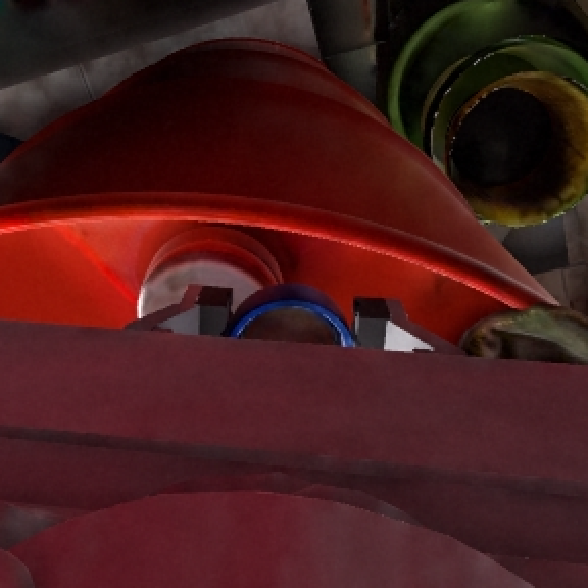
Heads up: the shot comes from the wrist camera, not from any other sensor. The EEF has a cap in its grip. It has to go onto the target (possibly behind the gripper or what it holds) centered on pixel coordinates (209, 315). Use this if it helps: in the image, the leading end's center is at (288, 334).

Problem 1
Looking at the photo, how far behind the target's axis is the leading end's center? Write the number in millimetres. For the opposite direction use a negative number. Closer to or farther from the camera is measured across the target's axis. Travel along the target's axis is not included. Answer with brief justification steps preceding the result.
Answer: Leading end at (288, 334), target at (209, 315)
Gap along the axis ≈ 20.1 mm
Pushed straight on, it lands at (285, 302)
Its miss has a component of 15.8 px toward the viewer
Scale that way ≈ 2.38 px/mm
Offset = 15.8 / 2.38 = 6.6 mm
Answer: -6.6

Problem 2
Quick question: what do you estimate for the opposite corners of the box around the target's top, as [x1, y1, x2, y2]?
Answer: [137, 250, 280, 375]

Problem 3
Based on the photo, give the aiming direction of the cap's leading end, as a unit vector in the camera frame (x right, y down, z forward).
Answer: [0.01, -0.30, 0.96]
